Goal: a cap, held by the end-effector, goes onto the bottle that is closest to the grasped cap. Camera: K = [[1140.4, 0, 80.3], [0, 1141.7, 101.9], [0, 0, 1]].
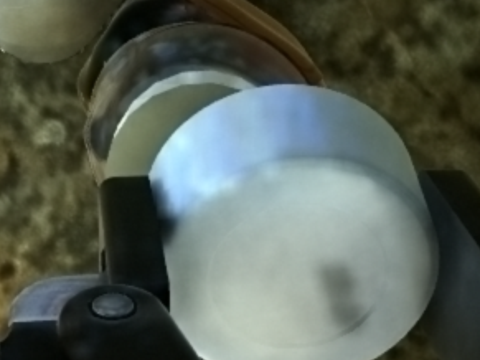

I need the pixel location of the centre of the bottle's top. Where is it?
(202,181)
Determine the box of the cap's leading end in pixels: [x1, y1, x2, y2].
[144, 83, 414, 307]
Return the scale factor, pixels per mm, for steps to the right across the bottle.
5.6
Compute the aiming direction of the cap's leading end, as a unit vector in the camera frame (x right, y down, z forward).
[0.01, -0.48, 0.88]
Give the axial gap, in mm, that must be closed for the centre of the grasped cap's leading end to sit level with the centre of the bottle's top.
Hard to tell from nearly end-on: probably 10 to 32 mm. A side view would help.
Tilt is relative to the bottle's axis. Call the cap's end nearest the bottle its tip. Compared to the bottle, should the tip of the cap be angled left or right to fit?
Right.
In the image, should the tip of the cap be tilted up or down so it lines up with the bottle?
down
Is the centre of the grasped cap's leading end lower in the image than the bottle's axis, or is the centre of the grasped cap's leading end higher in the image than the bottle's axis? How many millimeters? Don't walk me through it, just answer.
higher, 3.8 mm
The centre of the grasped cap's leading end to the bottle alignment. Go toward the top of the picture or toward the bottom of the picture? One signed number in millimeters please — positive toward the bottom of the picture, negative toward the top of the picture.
3.8
